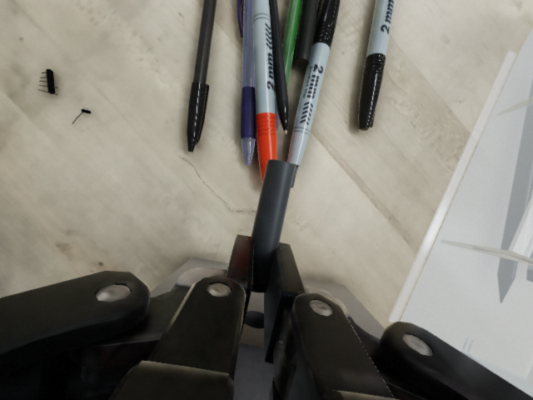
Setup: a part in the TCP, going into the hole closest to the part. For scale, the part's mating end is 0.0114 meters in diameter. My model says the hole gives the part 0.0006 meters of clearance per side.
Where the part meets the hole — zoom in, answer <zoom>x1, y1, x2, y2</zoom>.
<zoom>120, 140, 360, 380</zoom>
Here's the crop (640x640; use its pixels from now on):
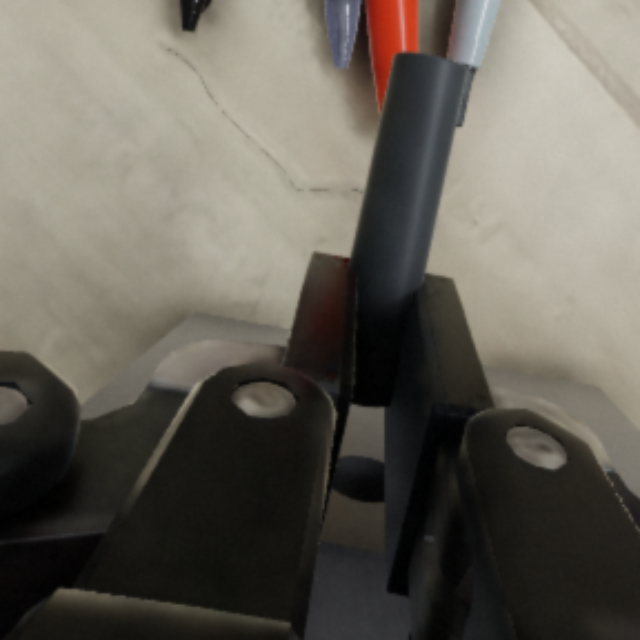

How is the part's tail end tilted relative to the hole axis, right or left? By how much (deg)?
Right, 1 degree

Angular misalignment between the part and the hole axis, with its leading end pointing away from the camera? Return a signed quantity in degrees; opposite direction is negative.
-1

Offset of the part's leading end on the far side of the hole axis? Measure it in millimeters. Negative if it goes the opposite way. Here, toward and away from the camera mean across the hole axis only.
-5.1

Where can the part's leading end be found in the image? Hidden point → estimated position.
(360,391)

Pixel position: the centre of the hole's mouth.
(363,477)

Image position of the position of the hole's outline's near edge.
(359,501)

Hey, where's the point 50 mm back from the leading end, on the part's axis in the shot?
(431,59)

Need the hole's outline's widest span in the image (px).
82 px

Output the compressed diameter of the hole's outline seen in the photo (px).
44 px

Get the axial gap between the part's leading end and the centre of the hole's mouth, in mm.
15.3 mm

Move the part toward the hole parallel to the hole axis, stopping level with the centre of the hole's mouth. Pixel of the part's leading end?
(341,492)

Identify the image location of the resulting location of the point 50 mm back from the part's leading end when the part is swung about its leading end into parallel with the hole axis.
(423,57)
